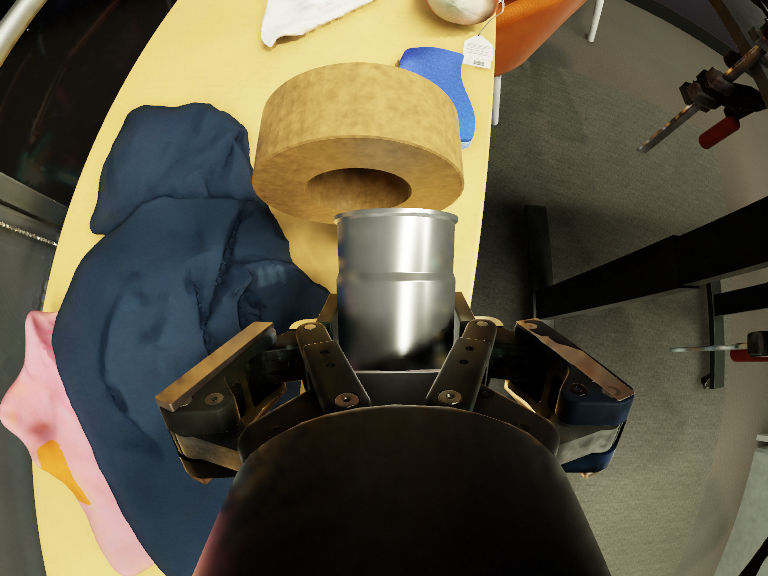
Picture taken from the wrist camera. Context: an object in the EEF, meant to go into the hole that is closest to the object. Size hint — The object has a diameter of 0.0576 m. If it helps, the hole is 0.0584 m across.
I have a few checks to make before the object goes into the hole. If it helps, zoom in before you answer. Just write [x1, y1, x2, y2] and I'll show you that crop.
[250, 20, 630, 400]
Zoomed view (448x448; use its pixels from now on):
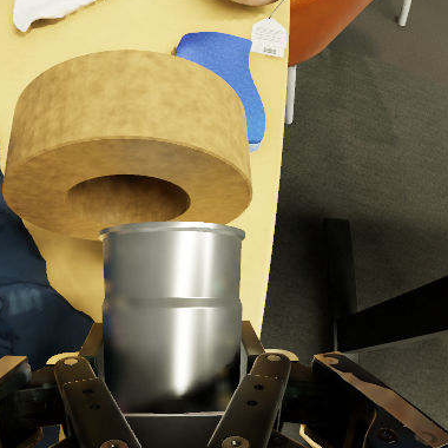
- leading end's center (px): (172, 233)
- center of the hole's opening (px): (127, 203)
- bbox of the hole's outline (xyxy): [63, 174, 190, 225]
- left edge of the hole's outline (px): (64, 204)
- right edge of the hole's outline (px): (190, 204)
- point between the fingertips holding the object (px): (171, 341)
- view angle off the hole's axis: 66°
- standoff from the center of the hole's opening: 23 mm
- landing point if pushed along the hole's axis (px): (171, 181)
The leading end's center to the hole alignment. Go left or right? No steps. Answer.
left
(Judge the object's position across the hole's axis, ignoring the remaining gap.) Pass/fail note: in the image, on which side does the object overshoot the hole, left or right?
Right
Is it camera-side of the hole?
Yes.
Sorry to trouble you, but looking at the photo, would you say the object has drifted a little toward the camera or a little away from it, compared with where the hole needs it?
toward
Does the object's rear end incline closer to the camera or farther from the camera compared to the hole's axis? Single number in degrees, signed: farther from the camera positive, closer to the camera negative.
12
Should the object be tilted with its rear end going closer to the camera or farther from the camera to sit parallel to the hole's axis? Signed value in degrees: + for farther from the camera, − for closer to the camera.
-12
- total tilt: 12°
